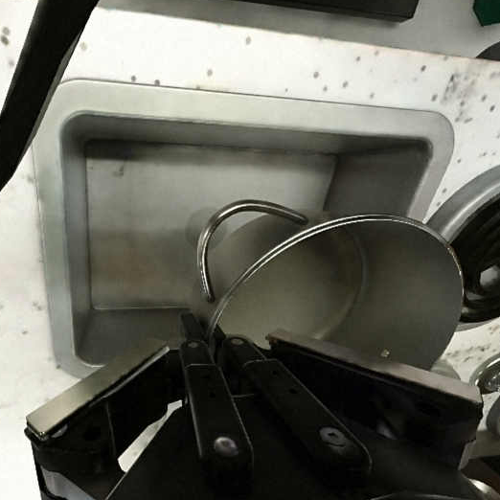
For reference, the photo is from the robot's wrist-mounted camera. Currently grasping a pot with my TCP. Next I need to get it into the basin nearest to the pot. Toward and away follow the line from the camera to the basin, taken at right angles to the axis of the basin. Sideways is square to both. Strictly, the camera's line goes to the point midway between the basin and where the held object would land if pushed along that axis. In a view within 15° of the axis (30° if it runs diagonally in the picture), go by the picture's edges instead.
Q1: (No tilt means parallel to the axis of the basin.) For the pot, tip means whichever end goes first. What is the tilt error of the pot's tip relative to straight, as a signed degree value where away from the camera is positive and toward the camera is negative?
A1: +3.1°
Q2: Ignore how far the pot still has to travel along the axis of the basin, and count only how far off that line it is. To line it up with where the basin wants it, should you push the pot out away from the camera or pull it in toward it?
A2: Pull in
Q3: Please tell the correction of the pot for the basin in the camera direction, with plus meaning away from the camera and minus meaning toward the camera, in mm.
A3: -28.5 mm
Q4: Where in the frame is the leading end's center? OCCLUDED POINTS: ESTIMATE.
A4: (271, 294)
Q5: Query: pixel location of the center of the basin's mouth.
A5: (242, 264)
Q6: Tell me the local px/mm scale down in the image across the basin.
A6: 1.6
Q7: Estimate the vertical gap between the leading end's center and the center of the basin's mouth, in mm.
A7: 8.5 mm
